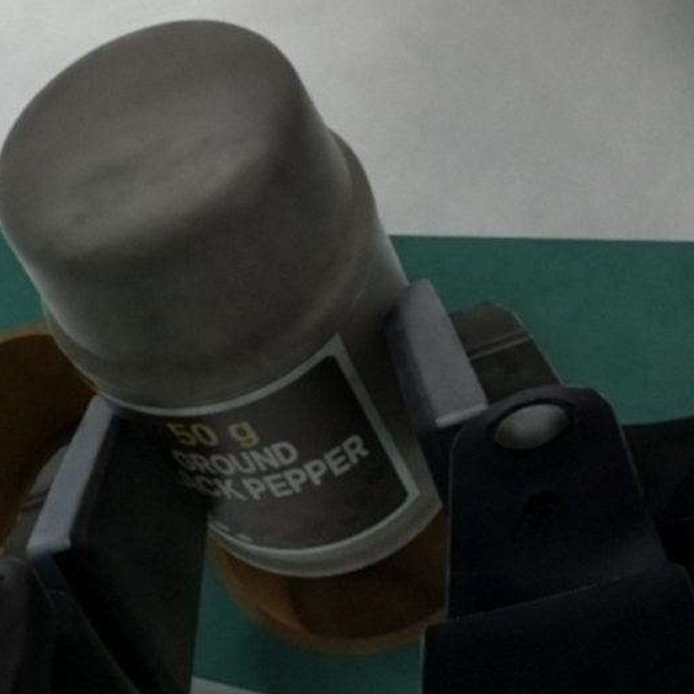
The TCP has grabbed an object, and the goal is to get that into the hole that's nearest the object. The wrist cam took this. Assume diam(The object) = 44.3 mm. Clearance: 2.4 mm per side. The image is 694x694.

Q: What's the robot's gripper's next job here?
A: Swing the object's rear end 2° down in the image, pivoting on its leading end. Shift the object 3.5 mm down in the image. Then slide it straight in.
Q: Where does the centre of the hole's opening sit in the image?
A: [357, 495]
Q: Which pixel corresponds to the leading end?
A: [322, 440]
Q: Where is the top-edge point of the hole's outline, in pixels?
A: [351, 367]
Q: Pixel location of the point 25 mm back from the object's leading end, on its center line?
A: [273, 358]
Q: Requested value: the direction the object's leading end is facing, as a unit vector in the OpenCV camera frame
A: [0.29, 0.63, 0.72]
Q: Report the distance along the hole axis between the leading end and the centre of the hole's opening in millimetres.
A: 16.5 mm
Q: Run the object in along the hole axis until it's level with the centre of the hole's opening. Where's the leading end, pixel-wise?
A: [347, 477]
